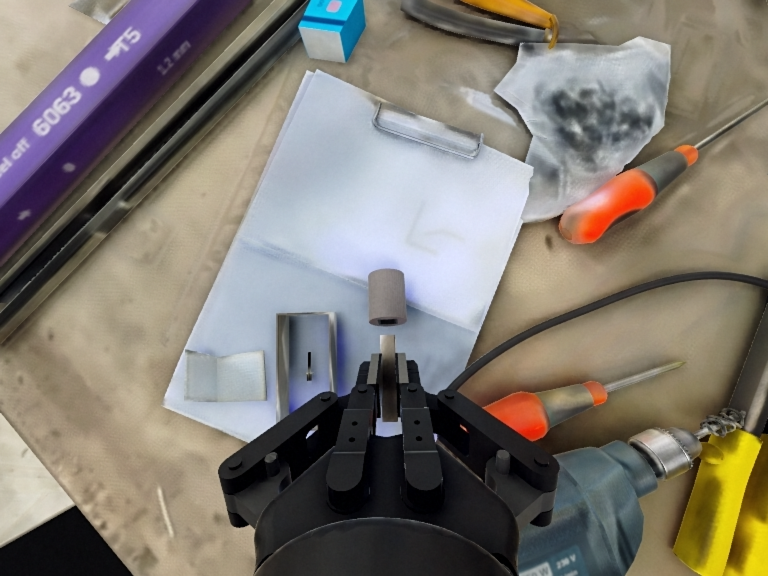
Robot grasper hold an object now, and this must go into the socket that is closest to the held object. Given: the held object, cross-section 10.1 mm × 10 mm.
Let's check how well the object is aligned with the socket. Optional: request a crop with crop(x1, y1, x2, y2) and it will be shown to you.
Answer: crop(330, 290, 440, 400)
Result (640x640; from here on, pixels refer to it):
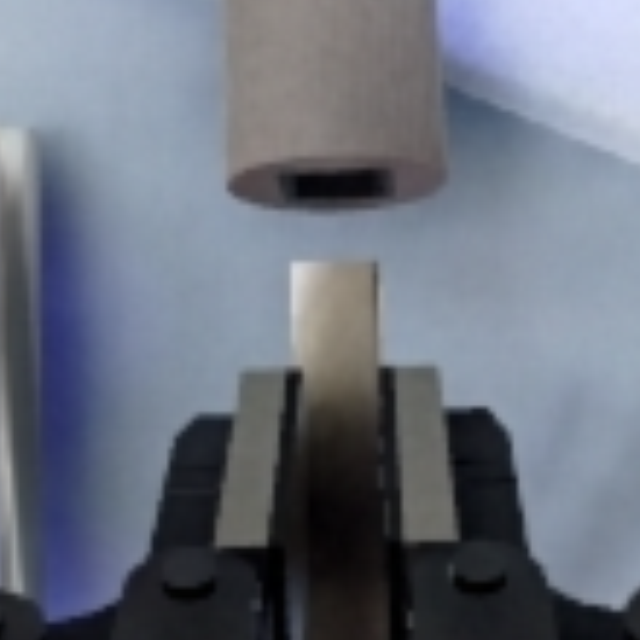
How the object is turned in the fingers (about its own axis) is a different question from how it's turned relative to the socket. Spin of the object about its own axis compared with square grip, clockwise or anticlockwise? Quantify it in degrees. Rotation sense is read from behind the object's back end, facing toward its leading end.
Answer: Can't tell exactly from this view: somewhere between 12° clockwise and 21° anticlockwise. A closer look or another angle would help.
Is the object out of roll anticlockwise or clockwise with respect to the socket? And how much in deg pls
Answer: Can't tell exactly from this view: somewhere between 13° clockwise and 20° anticlockwise. A closer look or another angle would help.
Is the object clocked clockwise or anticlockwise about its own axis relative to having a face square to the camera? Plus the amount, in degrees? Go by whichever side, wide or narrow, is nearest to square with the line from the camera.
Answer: Can't tell exactly from this view: somewhere between 4° clockwise and 29° anticlockwise. A closer look or another angle would help.
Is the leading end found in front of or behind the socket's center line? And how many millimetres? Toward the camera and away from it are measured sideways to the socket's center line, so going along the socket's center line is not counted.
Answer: Hard to tell from this view: probably between 8.0 mm in front and 4.0 mm behind. A closer look or another angle would help.
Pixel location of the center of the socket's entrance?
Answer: (336, 185)
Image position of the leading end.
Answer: (336, 270)
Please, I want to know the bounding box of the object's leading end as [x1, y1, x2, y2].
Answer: [291, 259, 380, 280]
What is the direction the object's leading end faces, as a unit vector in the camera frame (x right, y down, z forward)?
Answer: [-0.03, -0.93, 0.36]
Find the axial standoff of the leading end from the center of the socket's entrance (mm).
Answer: 11.0
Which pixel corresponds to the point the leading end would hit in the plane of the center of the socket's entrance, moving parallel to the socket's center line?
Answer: (333, 180)
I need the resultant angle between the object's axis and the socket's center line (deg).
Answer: 1
